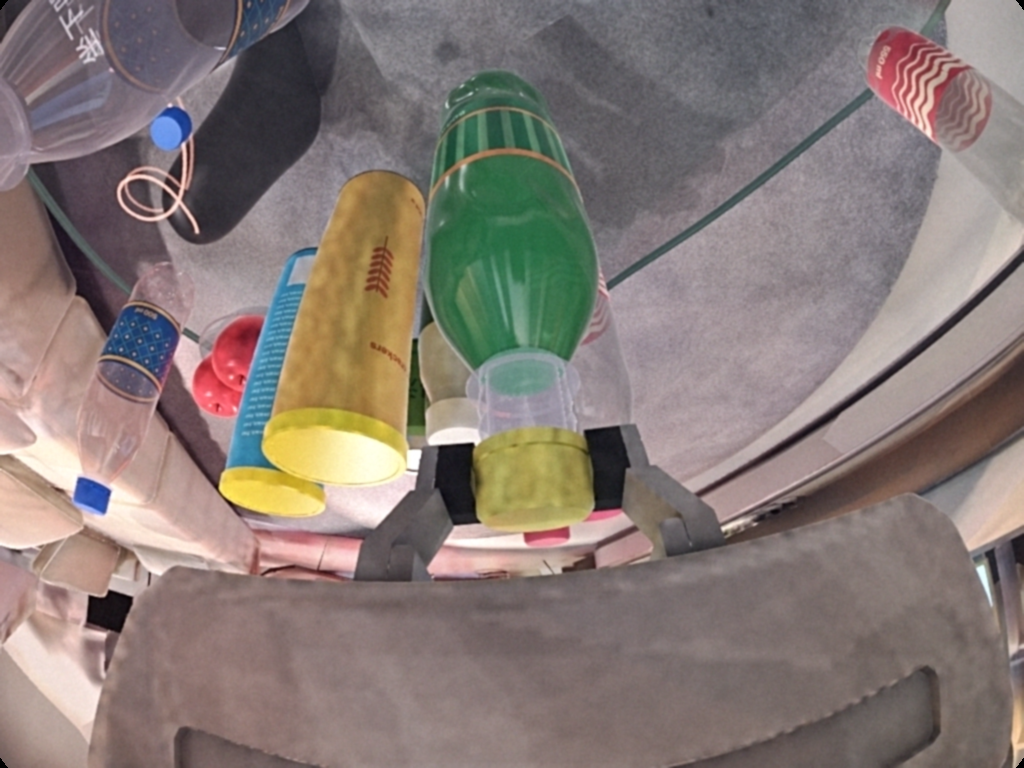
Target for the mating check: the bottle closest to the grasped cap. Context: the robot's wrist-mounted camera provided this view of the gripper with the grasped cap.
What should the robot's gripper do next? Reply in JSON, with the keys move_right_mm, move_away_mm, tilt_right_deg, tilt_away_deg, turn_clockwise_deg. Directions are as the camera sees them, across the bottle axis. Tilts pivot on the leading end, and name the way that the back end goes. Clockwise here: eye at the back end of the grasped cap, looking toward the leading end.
{"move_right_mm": -0.2, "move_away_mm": -1.5, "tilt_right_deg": 0, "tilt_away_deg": -1, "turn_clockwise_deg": 0}
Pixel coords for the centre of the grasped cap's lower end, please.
[530, 451]
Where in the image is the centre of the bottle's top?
[529, 444]
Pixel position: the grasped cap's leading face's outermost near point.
[527, 427]
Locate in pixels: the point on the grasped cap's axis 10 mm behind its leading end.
[533, 486]
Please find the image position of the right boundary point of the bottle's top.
[576, 439]
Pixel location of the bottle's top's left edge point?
[481, 448]
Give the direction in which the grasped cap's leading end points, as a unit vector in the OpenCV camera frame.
[-0.07, -0.85, 0.52]
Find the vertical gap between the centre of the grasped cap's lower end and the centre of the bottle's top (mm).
1.5 mm
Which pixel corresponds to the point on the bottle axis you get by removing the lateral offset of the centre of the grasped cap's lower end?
[529, 449]
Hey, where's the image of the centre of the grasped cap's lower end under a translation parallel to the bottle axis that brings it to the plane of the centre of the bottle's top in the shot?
[529, 446]
